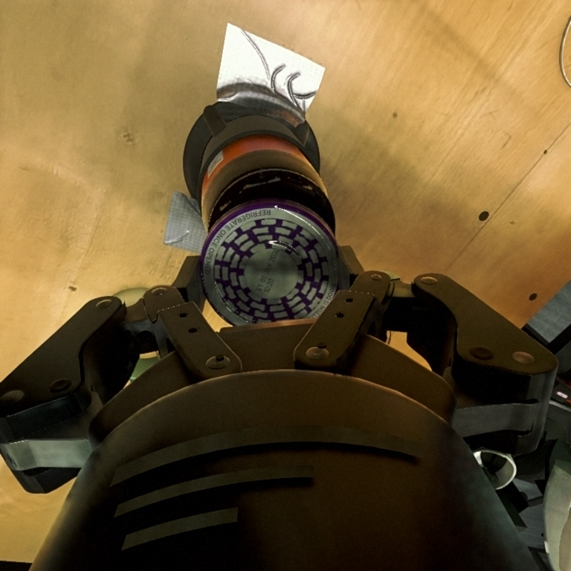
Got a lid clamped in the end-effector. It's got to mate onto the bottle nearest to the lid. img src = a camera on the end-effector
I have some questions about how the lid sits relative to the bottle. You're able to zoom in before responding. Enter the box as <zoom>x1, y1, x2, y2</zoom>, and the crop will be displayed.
<zoom>110, 130, 370, 390</zoom>
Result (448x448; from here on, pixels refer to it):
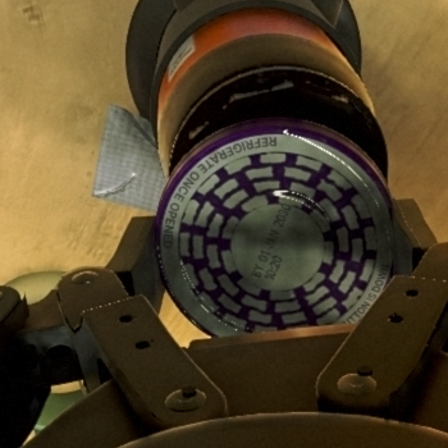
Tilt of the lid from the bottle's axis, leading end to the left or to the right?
Right
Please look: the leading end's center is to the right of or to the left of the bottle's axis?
Left
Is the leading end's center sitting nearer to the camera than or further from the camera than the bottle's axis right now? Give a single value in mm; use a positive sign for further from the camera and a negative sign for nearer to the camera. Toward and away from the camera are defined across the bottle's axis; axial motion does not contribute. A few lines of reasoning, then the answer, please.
Leading end at (277, 238), bottle at (285, 193)
Gap along the axis ≈ 7.8 mm
Pushed straight on, it lands at (273, 225)
Its miss has a component of 27.3 px further from the camera
Scale that way ≈ 3.12 px/mm
Offset = 27.3 / 3.12 = 8.8 mm
So: 8.8
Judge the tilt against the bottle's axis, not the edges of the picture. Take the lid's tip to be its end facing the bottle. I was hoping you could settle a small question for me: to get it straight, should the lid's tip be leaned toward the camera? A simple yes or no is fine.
Yes
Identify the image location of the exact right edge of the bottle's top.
(388, 162)
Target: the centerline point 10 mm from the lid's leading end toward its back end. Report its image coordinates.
(277, 251)
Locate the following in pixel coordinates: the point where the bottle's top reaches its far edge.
(310, 278)
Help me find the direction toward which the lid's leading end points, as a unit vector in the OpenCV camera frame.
[-0.04, -0.40, 0.92]
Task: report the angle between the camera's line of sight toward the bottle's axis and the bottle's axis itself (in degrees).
27°
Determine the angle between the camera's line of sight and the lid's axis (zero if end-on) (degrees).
21°
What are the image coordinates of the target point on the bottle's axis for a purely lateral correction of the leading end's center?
(289, 205)
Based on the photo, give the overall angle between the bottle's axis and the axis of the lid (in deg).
11°
